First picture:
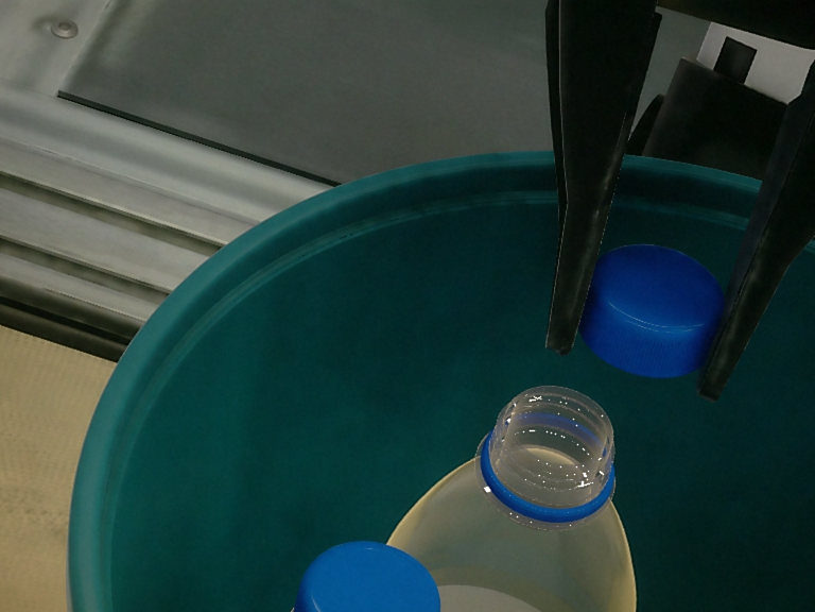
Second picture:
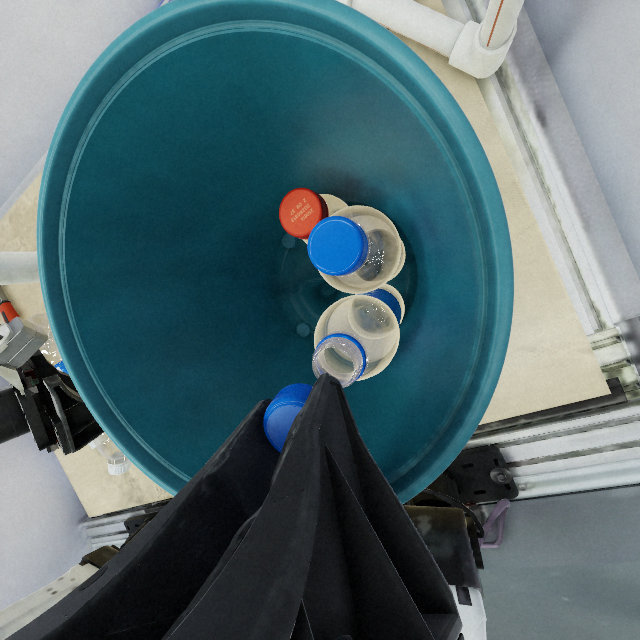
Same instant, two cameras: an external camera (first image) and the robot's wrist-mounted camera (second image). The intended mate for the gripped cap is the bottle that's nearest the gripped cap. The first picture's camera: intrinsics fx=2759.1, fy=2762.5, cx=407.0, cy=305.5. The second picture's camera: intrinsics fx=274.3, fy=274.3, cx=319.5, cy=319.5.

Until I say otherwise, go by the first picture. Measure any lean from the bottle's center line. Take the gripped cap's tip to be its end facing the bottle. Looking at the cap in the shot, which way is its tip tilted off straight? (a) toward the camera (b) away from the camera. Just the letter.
a

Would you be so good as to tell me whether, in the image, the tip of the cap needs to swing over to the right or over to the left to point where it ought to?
It needs to swing 2° over to the left.

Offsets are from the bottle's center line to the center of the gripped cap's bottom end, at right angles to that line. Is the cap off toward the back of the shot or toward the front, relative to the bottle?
Toward the back

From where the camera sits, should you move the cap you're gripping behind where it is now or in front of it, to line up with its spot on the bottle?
In front

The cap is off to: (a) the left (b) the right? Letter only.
b

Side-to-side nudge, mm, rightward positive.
-11.3 mm

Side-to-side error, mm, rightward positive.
11.3 mm
